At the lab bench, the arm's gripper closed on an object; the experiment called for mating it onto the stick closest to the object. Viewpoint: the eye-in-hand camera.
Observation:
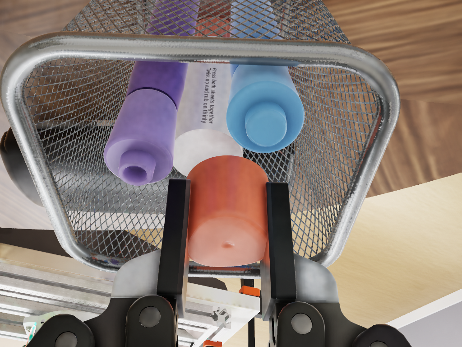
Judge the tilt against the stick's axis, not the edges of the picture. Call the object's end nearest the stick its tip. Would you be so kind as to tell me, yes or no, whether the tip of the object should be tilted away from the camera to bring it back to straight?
No
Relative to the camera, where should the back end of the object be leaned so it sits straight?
Away from the camera
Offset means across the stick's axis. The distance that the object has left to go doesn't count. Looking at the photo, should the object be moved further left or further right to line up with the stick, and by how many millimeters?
Further left, 7.9 mm
